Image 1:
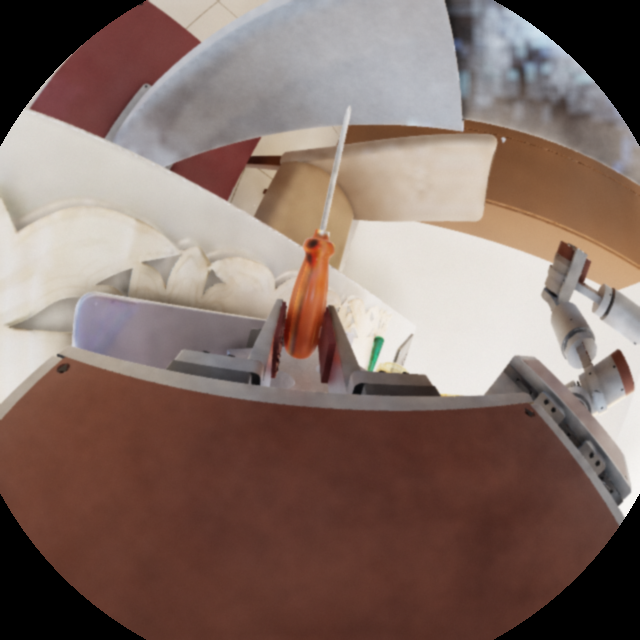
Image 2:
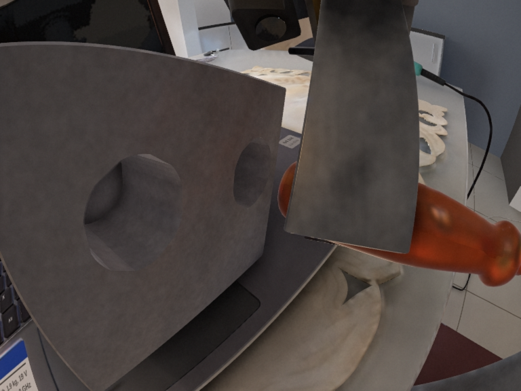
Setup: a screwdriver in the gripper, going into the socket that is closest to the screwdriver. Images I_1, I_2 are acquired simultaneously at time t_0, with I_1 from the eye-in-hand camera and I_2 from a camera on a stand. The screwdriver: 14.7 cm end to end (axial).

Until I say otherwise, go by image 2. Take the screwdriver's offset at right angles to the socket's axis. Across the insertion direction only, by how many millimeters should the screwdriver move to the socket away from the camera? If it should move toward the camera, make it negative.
+11.7 mm

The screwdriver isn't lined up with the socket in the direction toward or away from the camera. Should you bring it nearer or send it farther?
Farther
